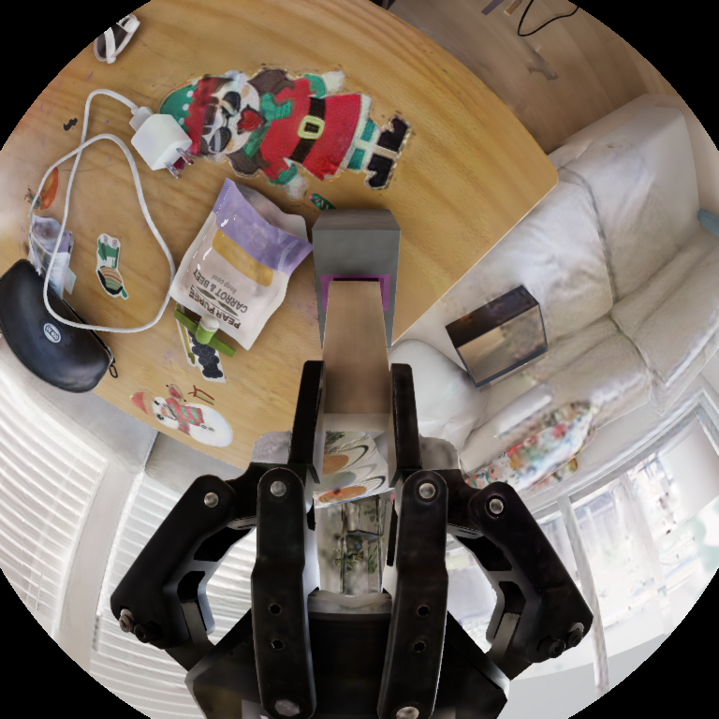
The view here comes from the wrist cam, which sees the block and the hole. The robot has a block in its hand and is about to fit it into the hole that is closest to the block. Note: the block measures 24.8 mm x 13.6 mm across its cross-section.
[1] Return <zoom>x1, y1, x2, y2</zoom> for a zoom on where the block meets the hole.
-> <zoom>250, 220, 480, 450</zoom>
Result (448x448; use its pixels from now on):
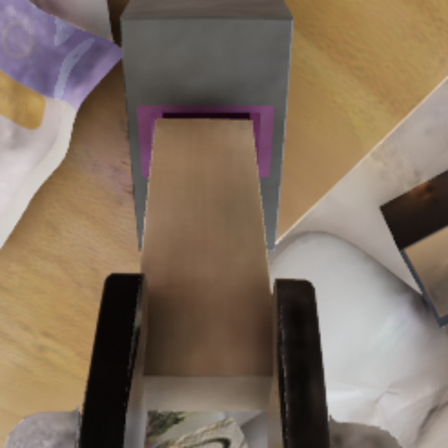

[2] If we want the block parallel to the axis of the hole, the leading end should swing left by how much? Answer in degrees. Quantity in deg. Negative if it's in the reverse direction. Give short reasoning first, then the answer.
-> Leading end at (203, 139)
50 mm back along its center line: (203, 286)
If it were straight, that would be at (200, 259)
The difference has a component of 3.3 px right
At about 5.11 px/mm, that's 3.3 / 5.11 = 0.6 mm
Its back end leans asin(0.6 / 50) = 1° that way, so its leading end points left
Final answer: -1

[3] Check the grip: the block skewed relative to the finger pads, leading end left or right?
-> Left

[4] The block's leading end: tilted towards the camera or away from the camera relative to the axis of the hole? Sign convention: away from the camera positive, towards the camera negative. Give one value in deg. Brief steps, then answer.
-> If it were straight, the block would be seen about 27° from end-on
It's seen about 36° from end-on
Its back end leans 36 - 27 = 9° away from the camera, so its leading end points towards the camera
Final answer: -9

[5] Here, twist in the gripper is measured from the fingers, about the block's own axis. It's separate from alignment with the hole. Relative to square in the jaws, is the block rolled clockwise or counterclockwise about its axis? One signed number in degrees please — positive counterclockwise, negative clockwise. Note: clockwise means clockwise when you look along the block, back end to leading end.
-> -1

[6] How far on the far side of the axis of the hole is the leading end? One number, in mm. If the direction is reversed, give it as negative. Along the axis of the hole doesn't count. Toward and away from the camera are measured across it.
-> -2.1

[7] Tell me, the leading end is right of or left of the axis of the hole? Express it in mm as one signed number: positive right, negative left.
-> -0.6

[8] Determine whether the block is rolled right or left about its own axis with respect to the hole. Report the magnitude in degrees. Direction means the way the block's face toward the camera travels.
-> Right, 2°

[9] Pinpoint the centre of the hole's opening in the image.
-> (205, 142)

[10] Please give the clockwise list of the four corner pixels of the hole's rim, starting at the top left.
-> (150, 112), (260, 112), (257, 171), (153, 171)

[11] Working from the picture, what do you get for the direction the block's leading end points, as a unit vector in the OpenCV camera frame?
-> [-0.01, -0.76, 0.65]

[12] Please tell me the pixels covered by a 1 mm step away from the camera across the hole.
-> 3.3

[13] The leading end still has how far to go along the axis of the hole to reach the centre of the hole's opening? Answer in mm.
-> 2.5 mm

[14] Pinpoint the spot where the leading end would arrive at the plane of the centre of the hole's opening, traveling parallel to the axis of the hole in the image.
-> (203, 135)
